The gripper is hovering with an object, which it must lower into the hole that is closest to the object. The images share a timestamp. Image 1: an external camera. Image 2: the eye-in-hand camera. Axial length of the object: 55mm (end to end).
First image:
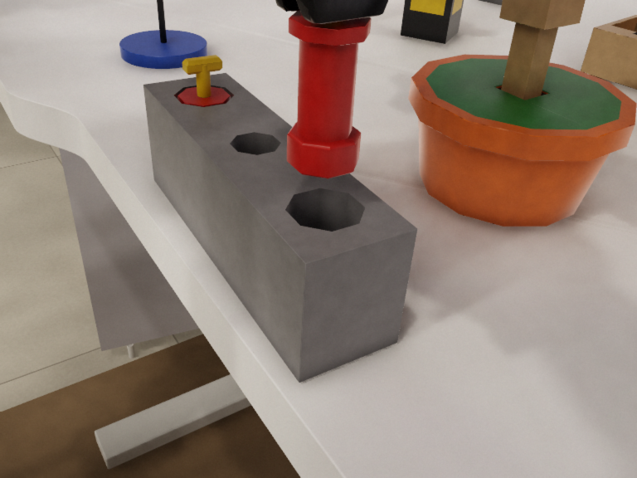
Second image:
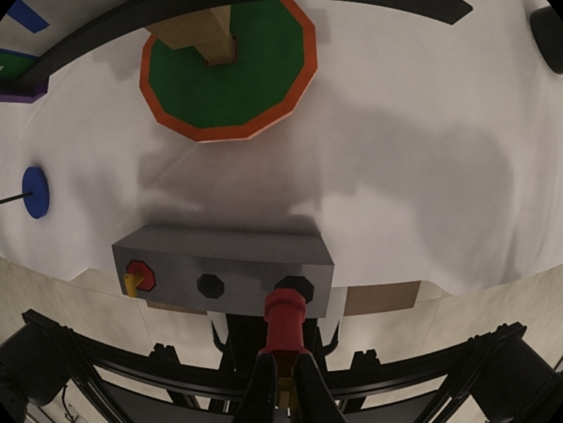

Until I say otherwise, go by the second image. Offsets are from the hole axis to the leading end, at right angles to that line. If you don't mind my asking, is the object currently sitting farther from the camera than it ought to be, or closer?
closer

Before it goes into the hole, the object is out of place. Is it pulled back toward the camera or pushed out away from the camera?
Pulled back

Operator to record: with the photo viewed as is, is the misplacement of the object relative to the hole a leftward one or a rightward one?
Leftward

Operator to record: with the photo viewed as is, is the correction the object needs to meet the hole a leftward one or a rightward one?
Rightward
